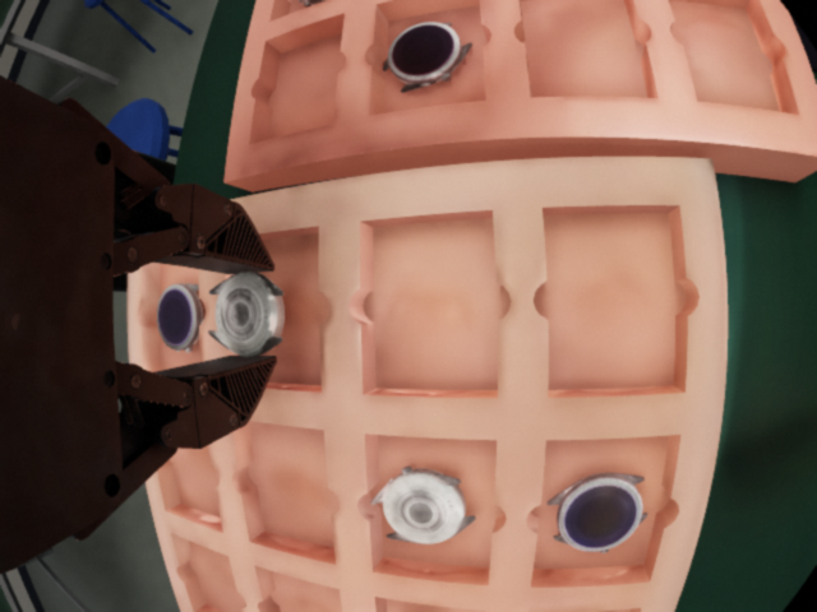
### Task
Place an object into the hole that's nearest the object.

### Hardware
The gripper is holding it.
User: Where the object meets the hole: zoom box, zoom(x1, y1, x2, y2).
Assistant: zoom(70, 100, 420, 450)
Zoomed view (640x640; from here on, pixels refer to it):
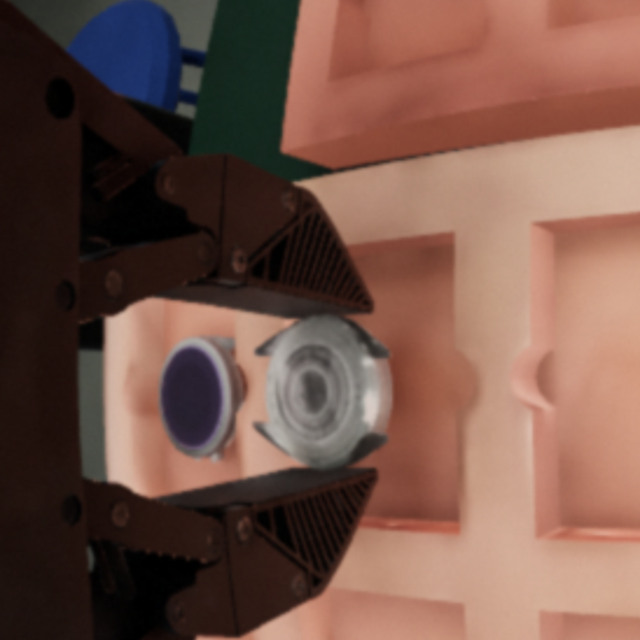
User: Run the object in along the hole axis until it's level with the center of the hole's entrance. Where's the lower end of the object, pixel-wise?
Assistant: (341, 391)
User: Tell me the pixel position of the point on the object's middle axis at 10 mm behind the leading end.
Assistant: (311, 392)
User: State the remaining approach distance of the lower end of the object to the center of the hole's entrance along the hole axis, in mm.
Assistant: 3.0 mm
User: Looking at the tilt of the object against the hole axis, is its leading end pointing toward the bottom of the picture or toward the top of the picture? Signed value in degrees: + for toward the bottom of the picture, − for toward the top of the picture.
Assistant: 0
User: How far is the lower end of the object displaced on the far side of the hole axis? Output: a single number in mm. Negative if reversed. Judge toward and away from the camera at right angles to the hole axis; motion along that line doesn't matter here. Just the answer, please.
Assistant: 8.0
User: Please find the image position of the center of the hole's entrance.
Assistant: (364, 385)
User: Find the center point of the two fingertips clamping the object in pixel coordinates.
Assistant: (334, 392)
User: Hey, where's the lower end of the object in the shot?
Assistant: (335, 392)
